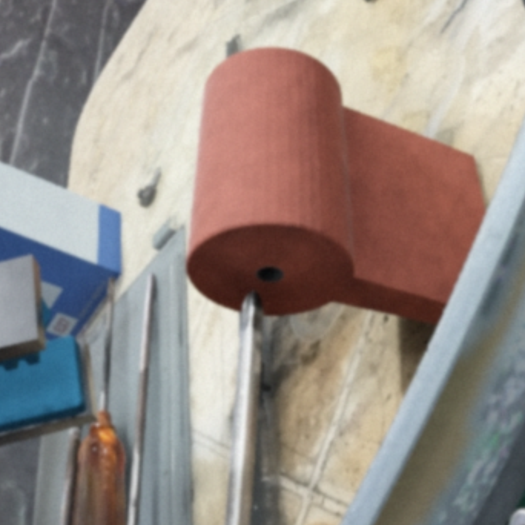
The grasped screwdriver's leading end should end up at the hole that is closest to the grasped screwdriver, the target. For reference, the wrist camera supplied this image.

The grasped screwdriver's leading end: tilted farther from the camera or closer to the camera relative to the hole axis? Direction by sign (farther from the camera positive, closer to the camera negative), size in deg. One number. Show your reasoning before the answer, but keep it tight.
Leading end at [253, 291]
50 mm back along its center line: [239, 496]
If it were straight, that would be at [245, 493]
The difference has a component of 4.1 px farther from the camera
At about 1.31 px/mm, that's 4.1 / 1.31 = 3.1 mm
Its back end leans asin(3.1 / 50) = 4° that way, so its leading end points closer to the camera
Answer: -4

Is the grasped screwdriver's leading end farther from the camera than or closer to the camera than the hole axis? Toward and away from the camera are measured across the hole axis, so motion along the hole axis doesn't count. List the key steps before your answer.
Leading end at [253, 291], hole at [270, 274]
Gap along the axis ≈ 3.0 mm
Pushed straight in, it lands at [254, 280]
Its miss has a component of 7.0 px farther from the camera
Scale that way ≈ 2.27 px/mm
Offset = 7.0 / 2.27 = 3.1 mm
Answer: Farther

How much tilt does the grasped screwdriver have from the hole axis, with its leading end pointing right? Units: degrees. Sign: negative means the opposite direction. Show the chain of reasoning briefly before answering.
Leading end at [253, 291]
50 mm back along its center line: [239, 496]
If it were straight, that would be at [245, 493]
The difference has a component of 6.2 px left
At about 4.72 px/mm, that's 6.2 / 4.72 = 1.3 mm
Its back end leans asin(1.3 / 50) = 1° that way, so its leading end points right
Answer: 1

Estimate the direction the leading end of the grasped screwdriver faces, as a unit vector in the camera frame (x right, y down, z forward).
[0.09, -0.88, 0.47]

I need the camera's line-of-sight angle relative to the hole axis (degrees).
57°

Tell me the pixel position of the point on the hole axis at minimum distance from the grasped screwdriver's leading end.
[269, 284]
